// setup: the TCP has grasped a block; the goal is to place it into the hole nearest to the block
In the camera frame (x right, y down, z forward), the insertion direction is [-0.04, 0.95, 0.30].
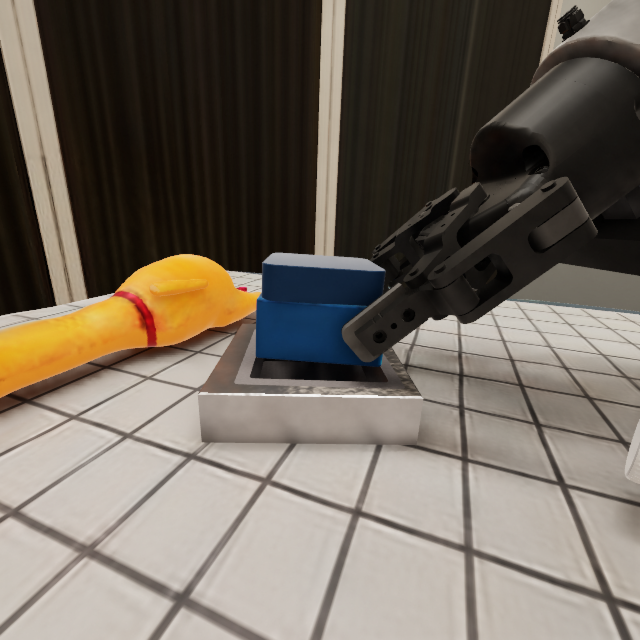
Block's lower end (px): (317, 341)
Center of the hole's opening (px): (316, 353)
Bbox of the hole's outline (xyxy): [244, 332, 388, 382]
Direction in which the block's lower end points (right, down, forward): [-0.07, 0.96, 0.28]
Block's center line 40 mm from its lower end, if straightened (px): (319, 276)

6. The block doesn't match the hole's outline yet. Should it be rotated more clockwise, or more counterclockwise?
It should be rotated more counterclockwise.

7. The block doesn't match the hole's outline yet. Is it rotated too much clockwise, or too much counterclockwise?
It's rotated too much clockwise.

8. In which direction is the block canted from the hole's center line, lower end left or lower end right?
Left

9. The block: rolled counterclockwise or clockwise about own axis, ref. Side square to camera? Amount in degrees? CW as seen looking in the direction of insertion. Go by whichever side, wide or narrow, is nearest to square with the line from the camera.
Counterclockwise, 1°

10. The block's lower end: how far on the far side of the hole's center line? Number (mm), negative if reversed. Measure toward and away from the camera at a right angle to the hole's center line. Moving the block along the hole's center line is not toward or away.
7

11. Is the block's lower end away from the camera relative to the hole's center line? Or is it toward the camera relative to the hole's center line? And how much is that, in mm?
Away, 7 mm

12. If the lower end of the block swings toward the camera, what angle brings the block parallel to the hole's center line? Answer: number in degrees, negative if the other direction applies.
-1

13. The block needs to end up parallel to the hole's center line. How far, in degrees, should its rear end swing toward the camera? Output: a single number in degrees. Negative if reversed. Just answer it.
1
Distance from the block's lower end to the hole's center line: 7 mm
